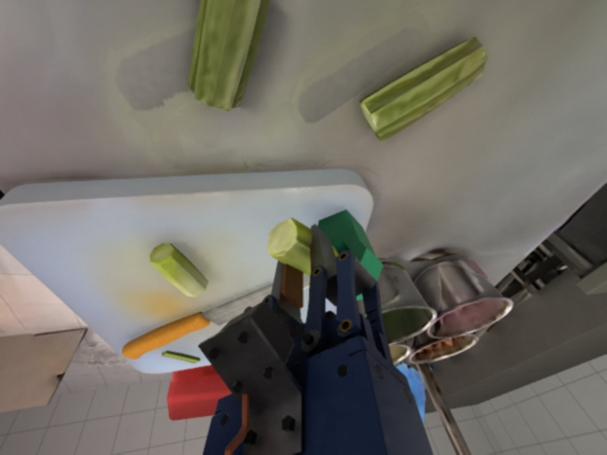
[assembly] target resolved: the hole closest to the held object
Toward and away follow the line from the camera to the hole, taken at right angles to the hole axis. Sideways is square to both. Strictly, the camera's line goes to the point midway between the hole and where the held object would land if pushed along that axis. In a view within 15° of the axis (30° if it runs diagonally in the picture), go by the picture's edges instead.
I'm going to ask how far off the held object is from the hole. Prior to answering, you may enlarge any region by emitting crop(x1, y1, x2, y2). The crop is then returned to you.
crop(250, 220, 350, 320)
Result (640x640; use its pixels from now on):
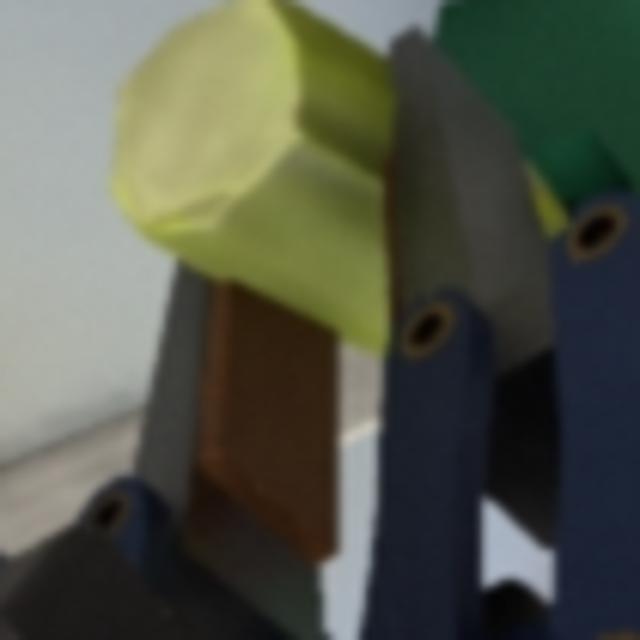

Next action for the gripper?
Swing the held object's rear end 2.6 degrees toward the top of the picture and 6.0 degrees further from the camera, pivoting on its leading end. Shift the held object 0.0076 m toward the top of the picture. Then guide it straight in.
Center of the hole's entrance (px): (534,245)
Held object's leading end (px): (485,276)
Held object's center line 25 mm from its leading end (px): (387,216)
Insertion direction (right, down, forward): [0.59, 0.49, 0.64]
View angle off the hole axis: 40.8 degrees
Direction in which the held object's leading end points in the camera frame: [0.56, 0.41, 0.72]
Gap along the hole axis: 0.0045 m
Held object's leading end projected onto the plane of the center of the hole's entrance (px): (503,289)
